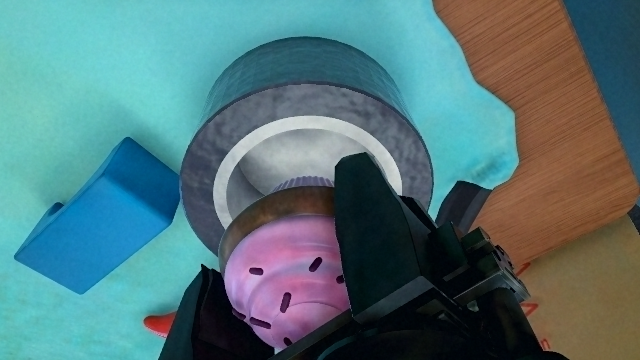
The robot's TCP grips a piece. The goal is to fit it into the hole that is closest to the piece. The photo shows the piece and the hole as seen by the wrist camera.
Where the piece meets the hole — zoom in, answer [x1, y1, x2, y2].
[160, 60, 460, 360]
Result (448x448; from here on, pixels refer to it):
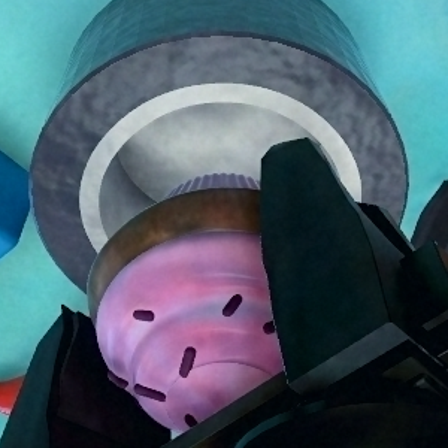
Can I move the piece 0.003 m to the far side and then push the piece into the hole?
Not yet. That move goes the wrong way. Shift the piece 0.003 m to the near side. Then guide it straight in.
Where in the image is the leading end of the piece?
x=223, y=227
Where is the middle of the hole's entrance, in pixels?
x=221, y=210
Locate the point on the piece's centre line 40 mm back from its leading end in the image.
x=225, y=374
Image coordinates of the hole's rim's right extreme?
x=342, y=204
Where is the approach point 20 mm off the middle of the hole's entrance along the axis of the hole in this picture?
x=223, y=272
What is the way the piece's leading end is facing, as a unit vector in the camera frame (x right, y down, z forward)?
[-0.03, -0.56, 0.83]
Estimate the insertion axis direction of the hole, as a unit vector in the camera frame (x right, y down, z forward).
[-0.05, -0.58, 0.82]
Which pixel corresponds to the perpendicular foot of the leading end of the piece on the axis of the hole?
x=221, y=218
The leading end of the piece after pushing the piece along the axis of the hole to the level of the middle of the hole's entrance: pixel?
x=222, y=219
